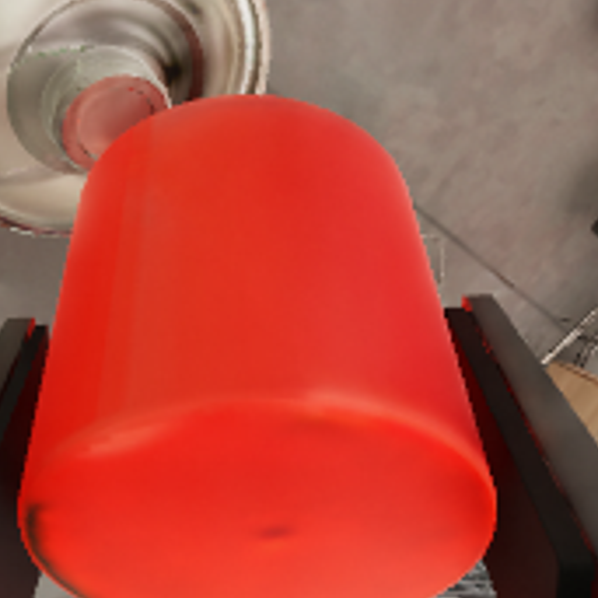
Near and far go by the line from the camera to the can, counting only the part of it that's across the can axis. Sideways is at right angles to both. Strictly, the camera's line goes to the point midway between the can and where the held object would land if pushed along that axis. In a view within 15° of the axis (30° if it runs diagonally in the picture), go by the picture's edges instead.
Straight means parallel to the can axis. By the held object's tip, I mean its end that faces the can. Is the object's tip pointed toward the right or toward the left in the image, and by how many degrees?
Toward the right, 25°

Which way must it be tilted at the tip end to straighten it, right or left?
left

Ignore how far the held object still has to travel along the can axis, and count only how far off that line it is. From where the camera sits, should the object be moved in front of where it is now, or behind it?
in front

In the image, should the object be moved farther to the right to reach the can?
No
